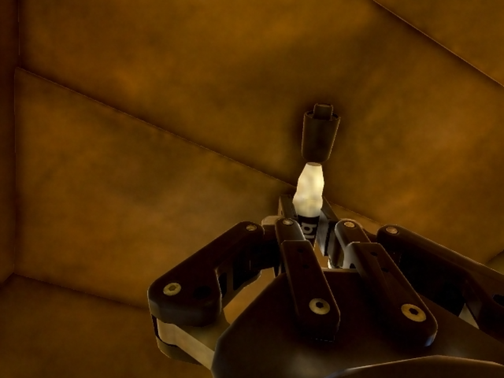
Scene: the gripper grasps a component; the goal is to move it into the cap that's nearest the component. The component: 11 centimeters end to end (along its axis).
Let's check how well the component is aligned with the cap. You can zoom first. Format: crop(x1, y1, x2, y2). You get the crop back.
crop(250, 110, 370, 230)
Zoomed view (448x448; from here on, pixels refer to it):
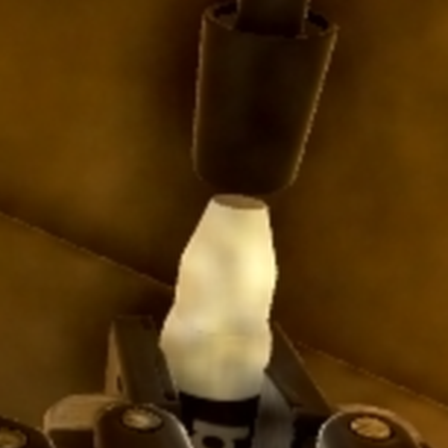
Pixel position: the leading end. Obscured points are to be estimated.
(239, 202)
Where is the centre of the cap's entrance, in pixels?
(243, 170)
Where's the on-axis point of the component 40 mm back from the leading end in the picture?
(199, 437)
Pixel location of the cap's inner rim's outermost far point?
(246, 151)
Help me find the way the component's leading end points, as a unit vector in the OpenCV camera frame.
[0.08, -0.93, -0.37]
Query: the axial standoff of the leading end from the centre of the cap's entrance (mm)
3.6 mm
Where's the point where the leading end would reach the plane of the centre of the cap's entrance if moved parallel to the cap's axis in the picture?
(243, 180)
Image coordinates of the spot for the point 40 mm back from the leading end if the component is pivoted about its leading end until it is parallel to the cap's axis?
(201, 412)
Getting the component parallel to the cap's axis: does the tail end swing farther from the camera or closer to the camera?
farther
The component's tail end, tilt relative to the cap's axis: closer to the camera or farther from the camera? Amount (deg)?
closer, 10.9 deg
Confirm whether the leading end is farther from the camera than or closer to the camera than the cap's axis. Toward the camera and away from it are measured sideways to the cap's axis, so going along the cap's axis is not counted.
closer
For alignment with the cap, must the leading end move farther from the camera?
yes
